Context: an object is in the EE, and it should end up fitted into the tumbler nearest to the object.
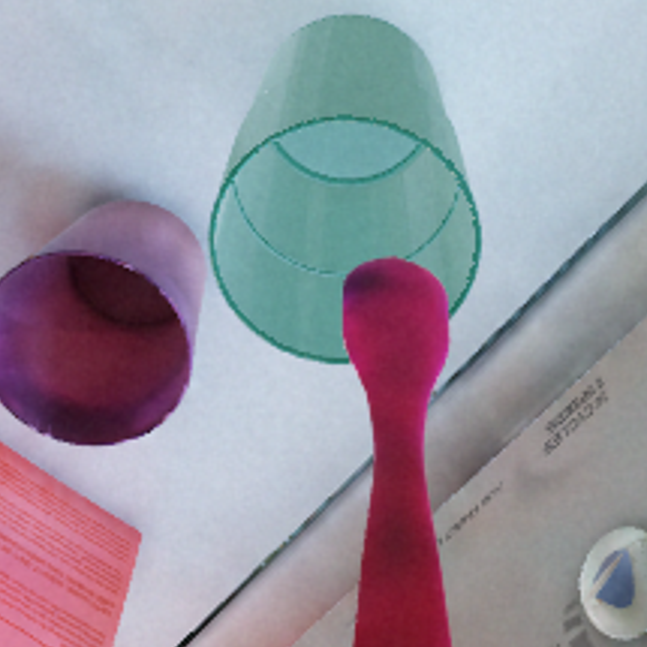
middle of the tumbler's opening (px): (345, 245)
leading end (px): (394, 260)
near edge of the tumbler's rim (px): (342, 122)
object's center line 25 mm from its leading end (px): (396, 315)
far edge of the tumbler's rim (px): (347, 359)
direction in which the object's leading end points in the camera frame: [0.00, -0.48, 0.88]
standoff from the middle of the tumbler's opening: 10.8 mm
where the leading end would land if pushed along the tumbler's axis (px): (393, 244)
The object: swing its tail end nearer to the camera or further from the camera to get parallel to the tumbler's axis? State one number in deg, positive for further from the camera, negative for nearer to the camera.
-8
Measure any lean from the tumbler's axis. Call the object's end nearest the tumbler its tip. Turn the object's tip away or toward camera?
away
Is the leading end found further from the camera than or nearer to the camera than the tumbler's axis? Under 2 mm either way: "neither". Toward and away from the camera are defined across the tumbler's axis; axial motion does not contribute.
neither
